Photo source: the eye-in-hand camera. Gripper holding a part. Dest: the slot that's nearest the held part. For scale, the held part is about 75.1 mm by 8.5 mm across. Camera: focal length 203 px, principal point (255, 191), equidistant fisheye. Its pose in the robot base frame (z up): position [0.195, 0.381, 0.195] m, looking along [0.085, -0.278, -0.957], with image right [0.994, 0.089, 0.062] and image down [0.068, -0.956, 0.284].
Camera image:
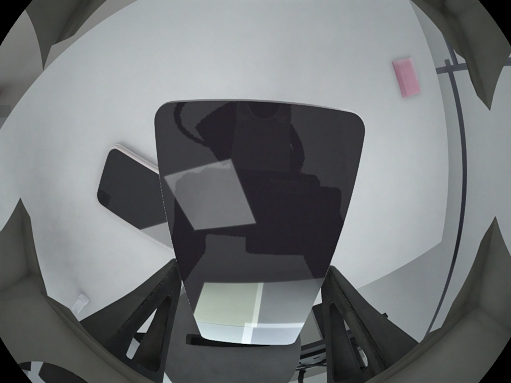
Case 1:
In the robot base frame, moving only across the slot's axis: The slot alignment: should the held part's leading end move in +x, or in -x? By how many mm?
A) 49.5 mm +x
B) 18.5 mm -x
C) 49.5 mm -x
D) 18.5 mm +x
B
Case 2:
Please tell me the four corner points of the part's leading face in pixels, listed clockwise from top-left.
(207, 330), (289, 336), (290, 344), (205, 339)
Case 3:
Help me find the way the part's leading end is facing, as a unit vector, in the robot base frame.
[0.05, -0.99, -0.16]
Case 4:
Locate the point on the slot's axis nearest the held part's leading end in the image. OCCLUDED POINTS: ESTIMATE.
(225, 338)
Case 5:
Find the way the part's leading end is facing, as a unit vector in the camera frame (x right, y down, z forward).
[-0.05, 0.90, 0.43]
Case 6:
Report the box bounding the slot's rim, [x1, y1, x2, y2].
[185, 333, 270, 345]
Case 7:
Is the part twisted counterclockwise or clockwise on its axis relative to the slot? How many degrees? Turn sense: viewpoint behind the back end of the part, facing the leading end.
Clockwise, 6°
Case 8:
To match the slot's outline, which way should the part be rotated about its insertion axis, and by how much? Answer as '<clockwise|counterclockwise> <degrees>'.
counterclockwise 6
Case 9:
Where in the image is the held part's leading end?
(248, 339)
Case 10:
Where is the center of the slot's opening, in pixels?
(227, 341)
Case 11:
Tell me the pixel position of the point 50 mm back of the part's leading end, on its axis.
(249, 310)
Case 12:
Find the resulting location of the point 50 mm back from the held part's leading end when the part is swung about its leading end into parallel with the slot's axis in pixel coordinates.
(248, 327)
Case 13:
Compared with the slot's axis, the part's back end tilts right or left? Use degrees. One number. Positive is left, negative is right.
0
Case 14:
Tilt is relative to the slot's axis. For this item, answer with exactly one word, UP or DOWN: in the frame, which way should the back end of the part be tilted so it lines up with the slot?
DOWN
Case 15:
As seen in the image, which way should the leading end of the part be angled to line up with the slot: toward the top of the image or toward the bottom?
top
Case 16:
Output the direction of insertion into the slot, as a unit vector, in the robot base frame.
[0.07, -0.92, -0.38]
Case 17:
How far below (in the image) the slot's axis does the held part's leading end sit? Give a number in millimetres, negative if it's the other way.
0.4
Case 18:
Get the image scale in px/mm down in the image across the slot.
1.0
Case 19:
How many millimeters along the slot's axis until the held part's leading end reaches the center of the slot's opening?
Unclear when looking along the axis: roughly 15 to 36 mm. A side view would settle it.
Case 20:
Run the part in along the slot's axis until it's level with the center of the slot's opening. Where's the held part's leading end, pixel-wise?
(247, 342)
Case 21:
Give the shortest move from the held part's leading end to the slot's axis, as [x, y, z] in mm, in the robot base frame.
[-18.5, -0.8, -1.2]
